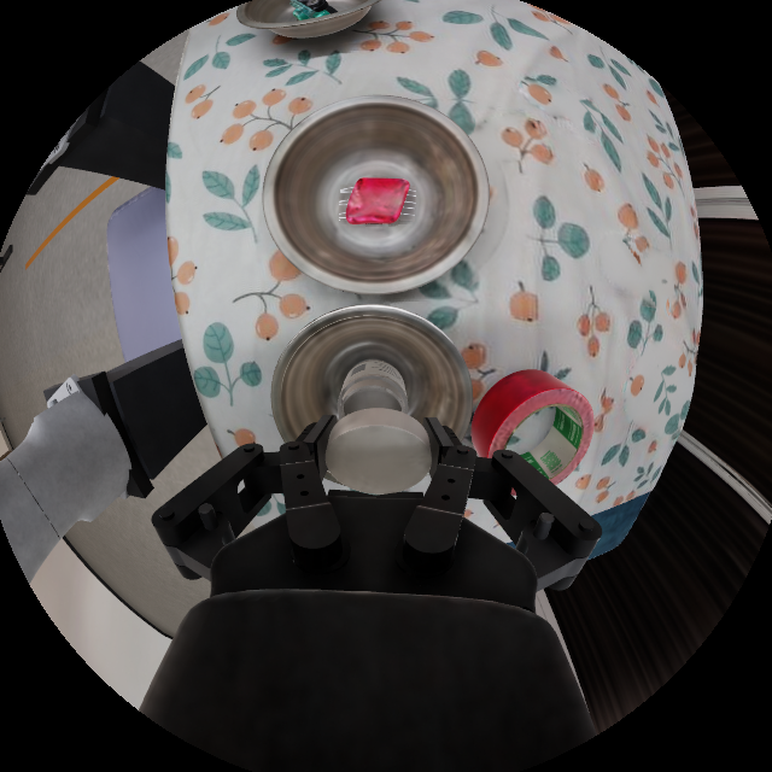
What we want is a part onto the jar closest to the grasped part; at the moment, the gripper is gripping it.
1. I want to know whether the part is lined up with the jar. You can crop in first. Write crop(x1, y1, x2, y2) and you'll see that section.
crop(280, 330, 480, 530)
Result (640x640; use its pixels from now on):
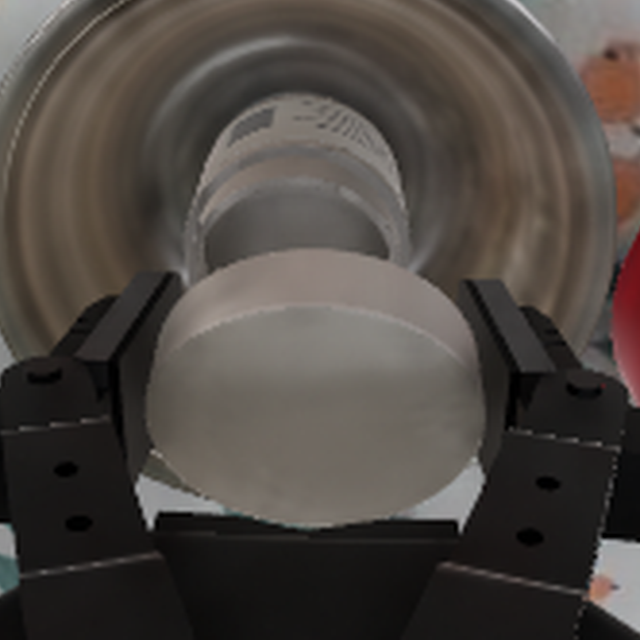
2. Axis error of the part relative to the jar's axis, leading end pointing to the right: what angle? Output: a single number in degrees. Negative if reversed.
0
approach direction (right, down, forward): [-0.01, -0.36, 0.93]
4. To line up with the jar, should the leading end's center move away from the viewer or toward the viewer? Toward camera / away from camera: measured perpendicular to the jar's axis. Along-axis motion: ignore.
away
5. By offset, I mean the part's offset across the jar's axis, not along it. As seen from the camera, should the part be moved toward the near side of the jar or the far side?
far
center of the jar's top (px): x=295, y=277
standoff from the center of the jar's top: 39.1 mm
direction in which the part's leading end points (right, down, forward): [0.01, -0.56, 0.83]
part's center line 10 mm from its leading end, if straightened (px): x=316, y=411
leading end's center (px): x=316, y=374
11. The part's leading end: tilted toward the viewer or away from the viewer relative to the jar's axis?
toward
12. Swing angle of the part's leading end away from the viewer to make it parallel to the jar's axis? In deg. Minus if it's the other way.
+13
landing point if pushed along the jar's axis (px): x=318, y=263
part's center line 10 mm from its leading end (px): x=315, y=422
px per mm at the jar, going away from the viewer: 4.5
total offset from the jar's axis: 5.7 mm
